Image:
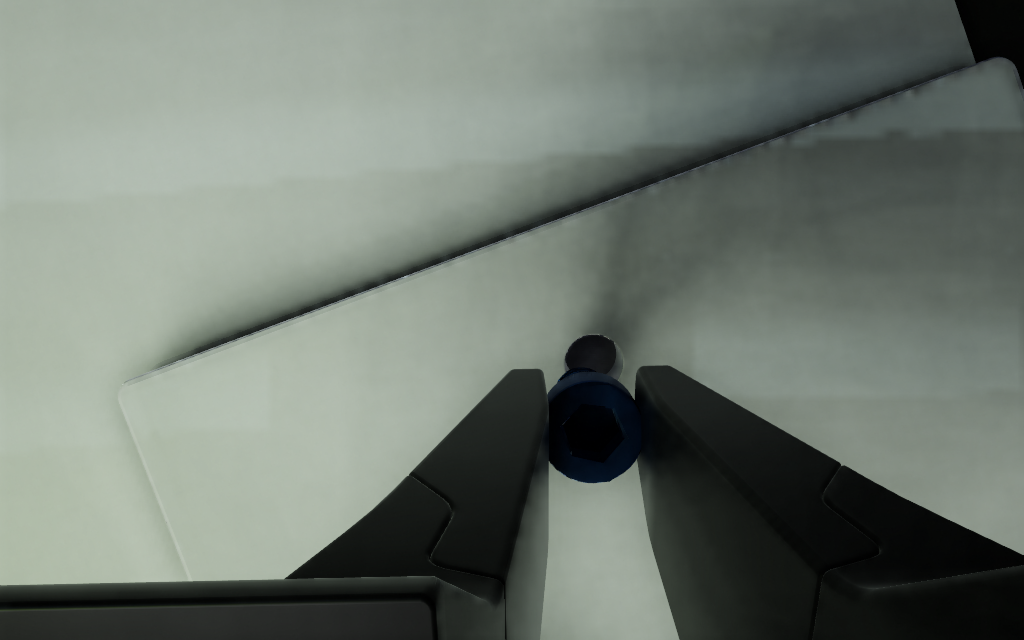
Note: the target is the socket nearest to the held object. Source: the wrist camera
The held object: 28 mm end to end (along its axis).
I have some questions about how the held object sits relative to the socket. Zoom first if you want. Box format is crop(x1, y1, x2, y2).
crop(470, 320, 640, 490)
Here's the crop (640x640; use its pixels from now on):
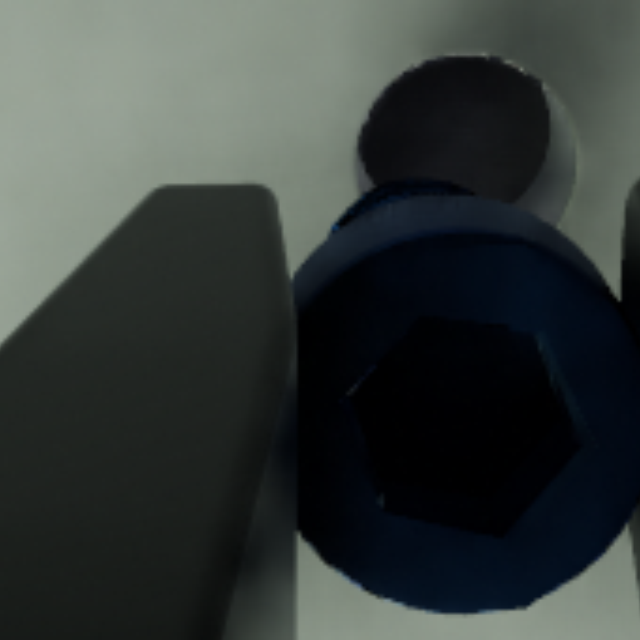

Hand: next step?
Shift the held object 2.1 mm right and 4.1 mm up in the image. Then guide it straight in.

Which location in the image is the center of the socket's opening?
(466, 162)

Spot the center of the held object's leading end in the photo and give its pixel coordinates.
(417, 275)

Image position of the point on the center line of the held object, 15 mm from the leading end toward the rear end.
(438, 345)

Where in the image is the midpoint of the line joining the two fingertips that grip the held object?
(411, 329)

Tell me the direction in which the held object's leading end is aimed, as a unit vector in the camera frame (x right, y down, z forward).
[0.03, -0.09, 1.00]

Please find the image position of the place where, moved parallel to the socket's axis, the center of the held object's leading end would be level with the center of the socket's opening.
(414, 258)
